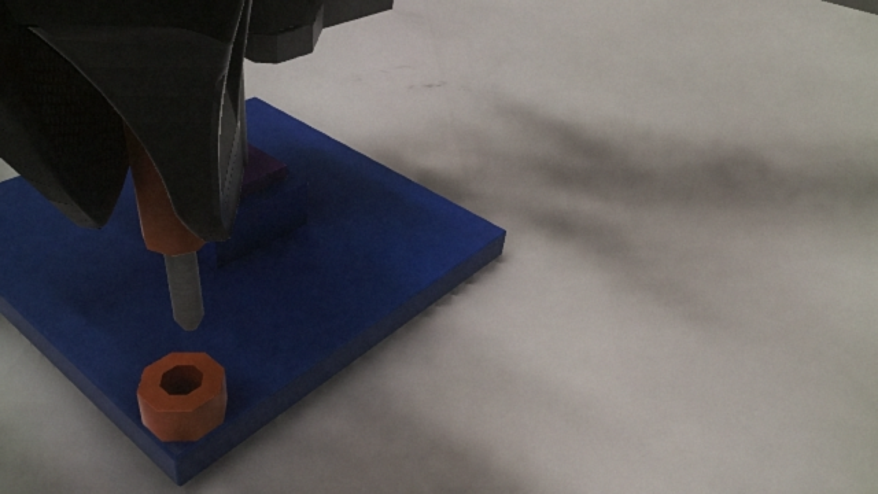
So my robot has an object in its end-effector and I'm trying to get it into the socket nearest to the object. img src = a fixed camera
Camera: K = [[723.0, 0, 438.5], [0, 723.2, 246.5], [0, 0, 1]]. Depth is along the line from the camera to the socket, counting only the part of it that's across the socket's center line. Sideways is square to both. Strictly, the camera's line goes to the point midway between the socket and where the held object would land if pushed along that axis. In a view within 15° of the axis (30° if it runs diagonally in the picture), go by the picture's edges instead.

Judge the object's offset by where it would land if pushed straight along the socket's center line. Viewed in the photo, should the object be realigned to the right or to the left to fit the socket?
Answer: Left
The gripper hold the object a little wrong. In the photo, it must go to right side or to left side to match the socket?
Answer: Left side
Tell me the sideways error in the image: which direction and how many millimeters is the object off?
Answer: Right, 3.7 mm
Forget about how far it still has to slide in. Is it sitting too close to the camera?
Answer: No
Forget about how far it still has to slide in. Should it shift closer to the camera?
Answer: Yes
